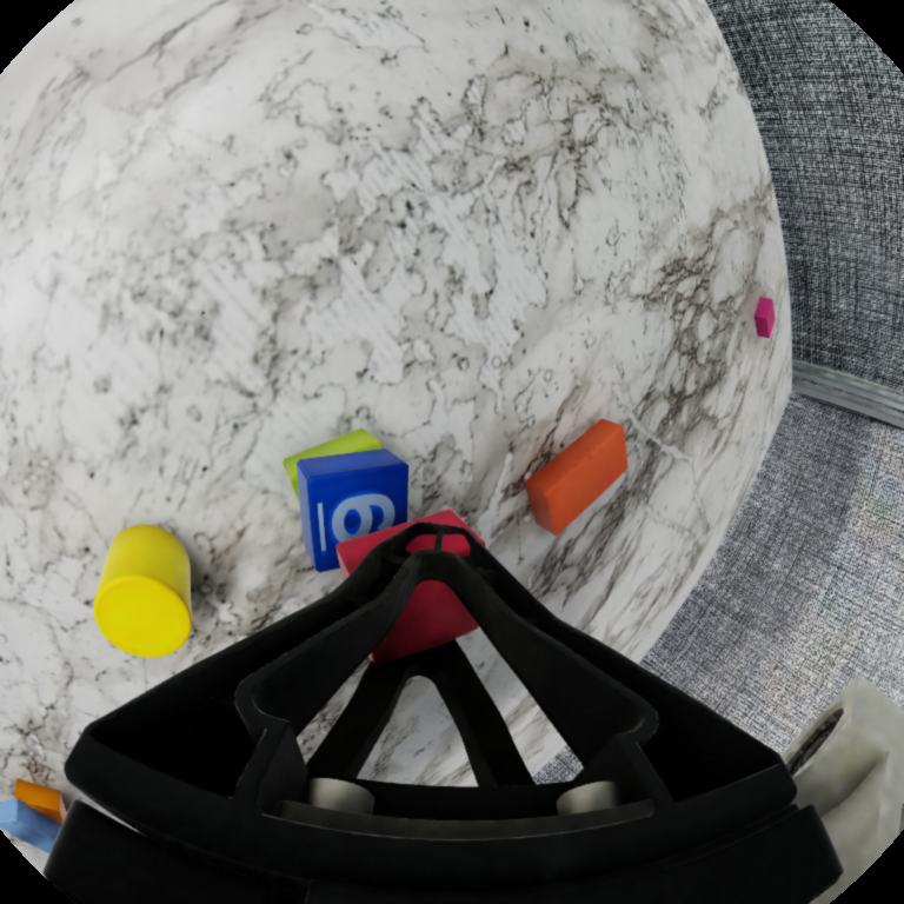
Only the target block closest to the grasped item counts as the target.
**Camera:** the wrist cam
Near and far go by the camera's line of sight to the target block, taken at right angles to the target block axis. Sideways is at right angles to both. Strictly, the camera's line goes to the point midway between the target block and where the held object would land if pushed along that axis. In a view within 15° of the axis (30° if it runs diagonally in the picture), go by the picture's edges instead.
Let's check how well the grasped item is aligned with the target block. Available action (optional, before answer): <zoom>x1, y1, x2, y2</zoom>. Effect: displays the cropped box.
<zoom>190, 400, 470, 680</zoom>
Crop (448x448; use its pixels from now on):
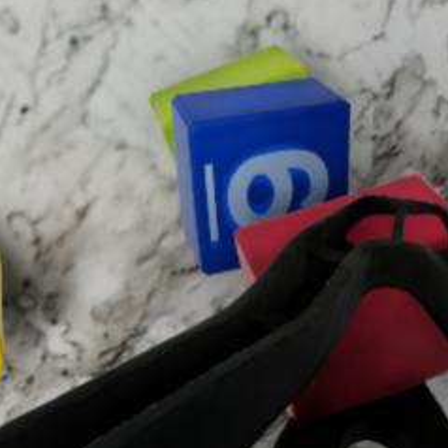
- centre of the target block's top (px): (276, 191)
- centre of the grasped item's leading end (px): (336, 275)
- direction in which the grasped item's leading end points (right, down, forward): [-0.50, -0.39, 0.77]
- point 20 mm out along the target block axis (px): (323, 249)
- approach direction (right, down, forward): [-0.53, -0.31, 0.79]
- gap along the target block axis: 20.2 mm
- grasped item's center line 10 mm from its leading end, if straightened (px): (367, 311)
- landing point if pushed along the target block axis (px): (288, 215)

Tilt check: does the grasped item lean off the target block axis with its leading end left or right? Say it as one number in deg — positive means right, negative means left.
4

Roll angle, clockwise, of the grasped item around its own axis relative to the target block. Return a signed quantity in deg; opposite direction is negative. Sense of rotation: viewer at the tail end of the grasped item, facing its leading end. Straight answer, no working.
-7

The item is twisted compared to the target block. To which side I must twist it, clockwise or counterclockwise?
Clockwise

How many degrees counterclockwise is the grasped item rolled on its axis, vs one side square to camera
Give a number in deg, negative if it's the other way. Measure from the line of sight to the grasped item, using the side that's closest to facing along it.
-20

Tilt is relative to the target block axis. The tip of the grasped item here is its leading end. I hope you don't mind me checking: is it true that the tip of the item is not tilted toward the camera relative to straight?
No

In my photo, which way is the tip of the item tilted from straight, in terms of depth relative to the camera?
Toward the camera

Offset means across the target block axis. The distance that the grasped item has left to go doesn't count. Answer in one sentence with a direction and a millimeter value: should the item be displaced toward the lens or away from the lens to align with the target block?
It should be displaced 5.7 mm toward the lens.

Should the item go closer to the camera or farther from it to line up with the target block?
Closer
